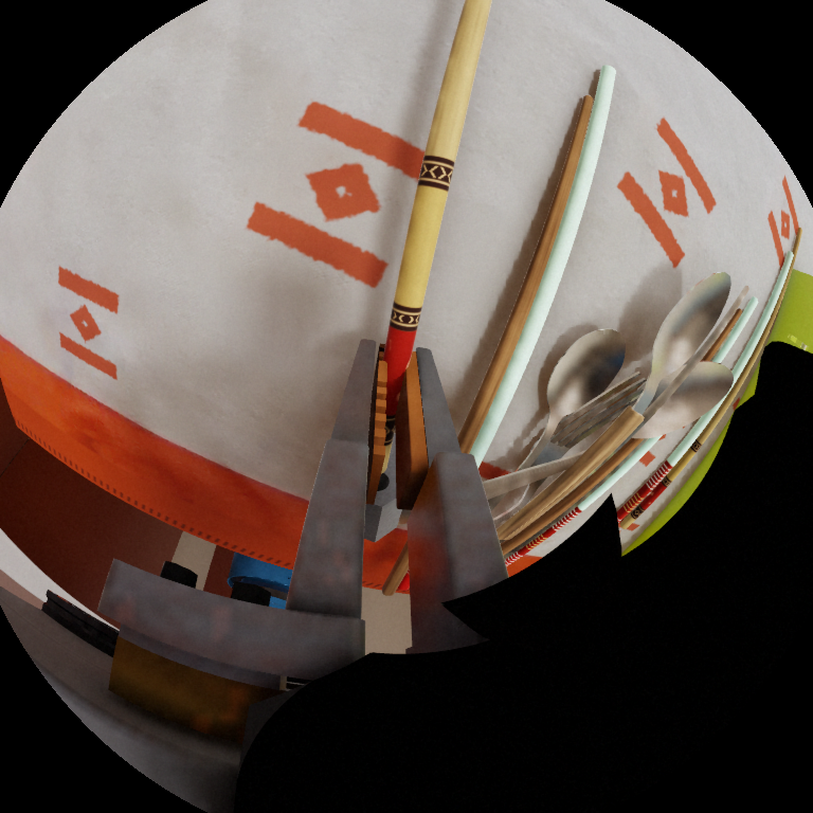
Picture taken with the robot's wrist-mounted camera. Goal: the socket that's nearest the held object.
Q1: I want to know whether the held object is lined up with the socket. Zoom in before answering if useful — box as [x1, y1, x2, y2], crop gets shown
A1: [320, 420, 430, 530]
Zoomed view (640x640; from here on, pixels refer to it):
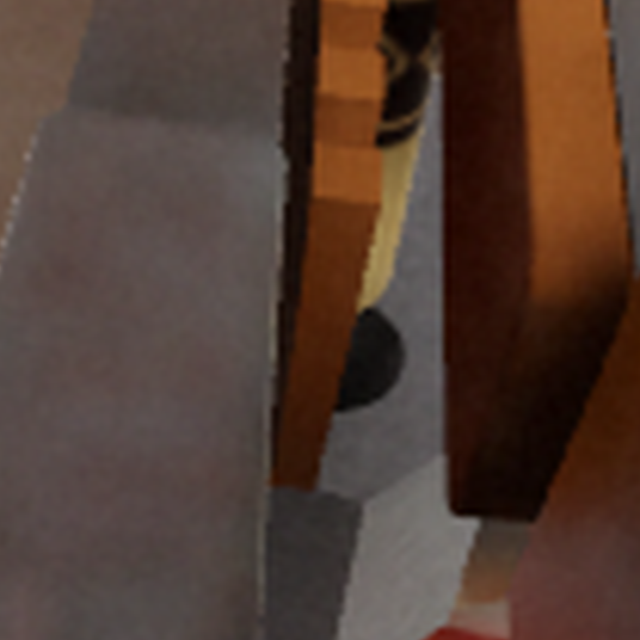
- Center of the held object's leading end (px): (325, 278)
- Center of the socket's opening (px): (325, 349)
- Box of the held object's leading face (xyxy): [263, 233, 387, 325]
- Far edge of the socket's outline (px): (335, 291)
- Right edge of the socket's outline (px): (405, 363)
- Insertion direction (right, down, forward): [-0.18, 0.80, 0.57]
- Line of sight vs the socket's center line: 41 degrees
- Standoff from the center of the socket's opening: 2.5 mm
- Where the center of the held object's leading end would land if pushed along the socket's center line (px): (320, 308)
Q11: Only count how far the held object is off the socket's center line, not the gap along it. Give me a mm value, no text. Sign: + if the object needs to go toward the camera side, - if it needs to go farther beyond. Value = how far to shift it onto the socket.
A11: 2.8
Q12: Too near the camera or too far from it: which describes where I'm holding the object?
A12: Too far from it.
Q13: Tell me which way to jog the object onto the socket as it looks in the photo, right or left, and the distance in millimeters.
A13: Right, 0.6 millimeters
